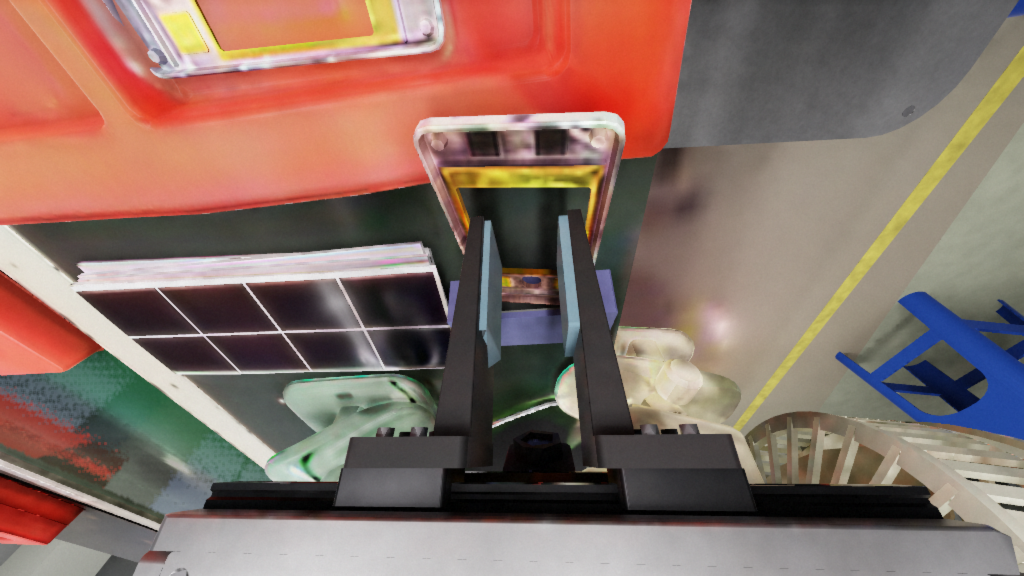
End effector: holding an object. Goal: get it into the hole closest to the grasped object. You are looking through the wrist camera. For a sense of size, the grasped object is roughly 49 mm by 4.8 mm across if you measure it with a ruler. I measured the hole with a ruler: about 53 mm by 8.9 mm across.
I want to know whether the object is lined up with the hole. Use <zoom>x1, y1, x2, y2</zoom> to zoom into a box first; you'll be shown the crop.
<zoom>400, 100, 710, 410</zoom>
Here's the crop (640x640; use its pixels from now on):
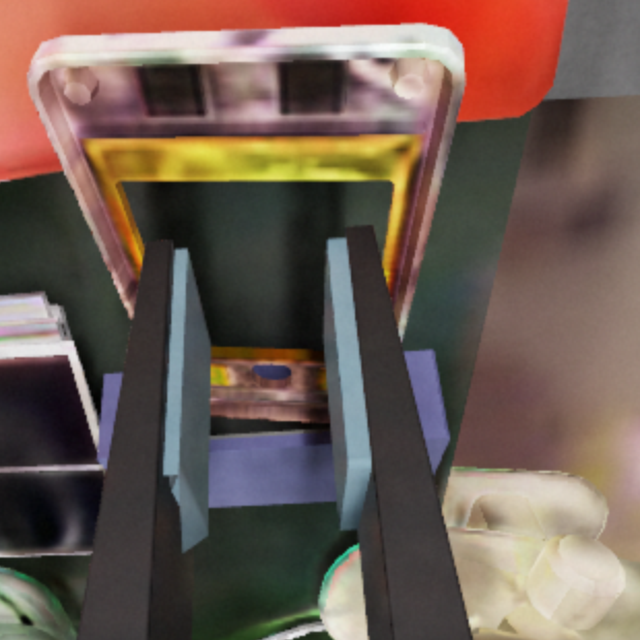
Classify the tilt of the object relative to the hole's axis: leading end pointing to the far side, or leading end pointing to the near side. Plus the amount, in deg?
Far side, 1°
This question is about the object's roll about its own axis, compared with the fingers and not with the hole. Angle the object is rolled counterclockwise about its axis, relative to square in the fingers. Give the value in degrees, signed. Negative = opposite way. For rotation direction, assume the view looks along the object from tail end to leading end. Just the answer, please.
-6
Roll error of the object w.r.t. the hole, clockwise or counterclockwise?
Clockwise
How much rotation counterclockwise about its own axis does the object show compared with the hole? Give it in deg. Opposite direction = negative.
-7
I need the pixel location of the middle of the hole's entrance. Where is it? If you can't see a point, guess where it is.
(267, 415)
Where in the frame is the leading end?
(275, 411)
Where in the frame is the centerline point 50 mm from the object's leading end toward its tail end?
(262, 287)
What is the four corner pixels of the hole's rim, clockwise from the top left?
(159, 405), (377, 390), (382, 425), (157, 439)
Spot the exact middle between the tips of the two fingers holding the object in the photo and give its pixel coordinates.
(263, 296)
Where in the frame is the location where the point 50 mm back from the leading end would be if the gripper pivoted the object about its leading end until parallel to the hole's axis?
(255, 286)
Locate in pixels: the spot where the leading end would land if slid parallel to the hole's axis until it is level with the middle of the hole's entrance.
(276, 414)
